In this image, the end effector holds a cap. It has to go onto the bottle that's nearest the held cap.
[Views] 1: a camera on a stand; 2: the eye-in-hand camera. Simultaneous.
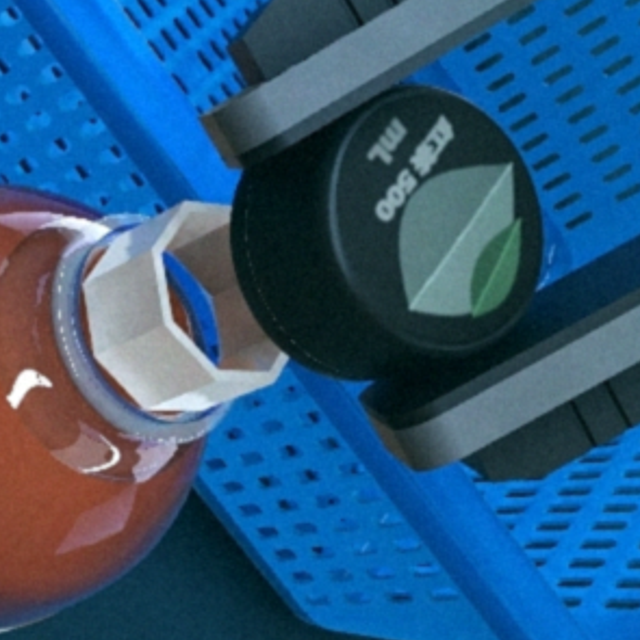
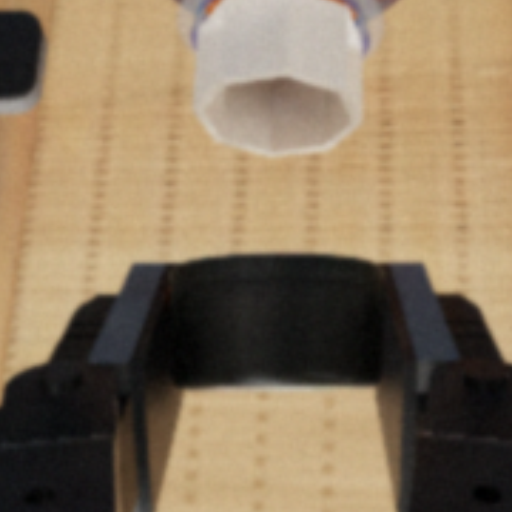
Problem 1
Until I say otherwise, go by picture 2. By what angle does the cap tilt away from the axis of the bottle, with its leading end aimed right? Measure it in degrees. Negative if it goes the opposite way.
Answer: -2.4

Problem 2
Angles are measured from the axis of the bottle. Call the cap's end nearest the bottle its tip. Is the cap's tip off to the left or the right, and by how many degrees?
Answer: The left, 2.4°

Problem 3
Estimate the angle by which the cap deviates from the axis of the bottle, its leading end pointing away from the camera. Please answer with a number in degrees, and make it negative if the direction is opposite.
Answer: -13.1

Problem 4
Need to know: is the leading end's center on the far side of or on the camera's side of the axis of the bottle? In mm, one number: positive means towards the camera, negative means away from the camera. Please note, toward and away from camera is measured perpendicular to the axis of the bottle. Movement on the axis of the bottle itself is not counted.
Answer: -4

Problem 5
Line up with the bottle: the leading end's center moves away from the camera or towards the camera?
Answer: Towards
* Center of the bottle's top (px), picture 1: (229, 292)
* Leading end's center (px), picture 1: (342, 248)
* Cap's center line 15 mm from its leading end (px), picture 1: (427, 221)
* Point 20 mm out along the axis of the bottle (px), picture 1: (344, 240)
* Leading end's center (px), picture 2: (276, 269)
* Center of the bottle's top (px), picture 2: (278, 117)
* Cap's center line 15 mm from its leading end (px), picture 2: (277, 374)
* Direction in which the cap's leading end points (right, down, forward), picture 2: [-0.01, -0.99, 0.15]
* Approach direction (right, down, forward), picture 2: [0.03, -0.93, 0.37]
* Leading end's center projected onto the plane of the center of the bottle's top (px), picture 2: (280, 130)
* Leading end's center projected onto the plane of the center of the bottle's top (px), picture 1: (212, 307)

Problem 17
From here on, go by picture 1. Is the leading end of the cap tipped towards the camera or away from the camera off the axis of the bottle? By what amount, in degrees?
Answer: Away, 12.8 deg

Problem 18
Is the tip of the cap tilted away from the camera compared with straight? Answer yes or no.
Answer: yes
